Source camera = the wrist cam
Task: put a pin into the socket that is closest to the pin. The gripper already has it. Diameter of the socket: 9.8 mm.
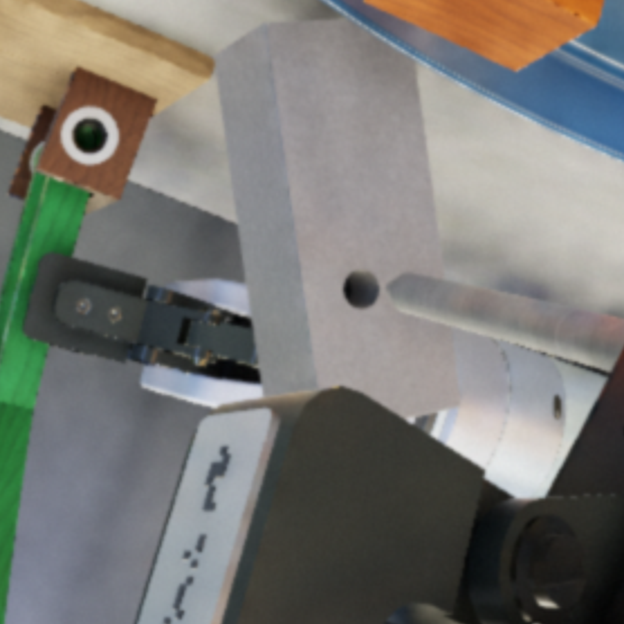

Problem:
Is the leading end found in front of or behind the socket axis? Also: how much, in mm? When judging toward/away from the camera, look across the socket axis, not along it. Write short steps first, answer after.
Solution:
Leading end at (392, 288), socket at (361, 289)
Gap along the axis ≈ 20.3 mm
Pushed straight in, it lands at (353, 289)
Its miss has a component of 7.9 px toward the viewer
Scale that way ≈ 3.66 px/mm
Offset = 7.9 / 3.66 = 2.2 mm
Answer: in front, 2.2 mm
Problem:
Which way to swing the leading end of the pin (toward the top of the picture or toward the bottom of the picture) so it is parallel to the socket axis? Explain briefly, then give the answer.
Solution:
Leading end at (392, 288)
50 mm back along its center line: (513, 318)
If it were straight, that would be at (515, 286)
The difference has a component of 32.2 px toward the bottom of the picture
At about 5.3 px/mm, that's 32.2 / 5.3 = 6.1 mm
Its rear end leans asin(6.1 / 50) = 7° that way, so its leading end points toward the top of the picture
Answer: down
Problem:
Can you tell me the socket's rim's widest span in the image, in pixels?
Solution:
40 px
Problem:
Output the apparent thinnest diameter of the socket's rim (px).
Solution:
36 px
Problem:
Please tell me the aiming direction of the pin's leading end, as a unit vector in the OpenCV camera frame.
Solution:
[-0.43, -0.21, 0.88]
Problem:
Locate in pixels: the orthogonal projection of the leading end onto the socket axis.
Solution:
(400, 288)
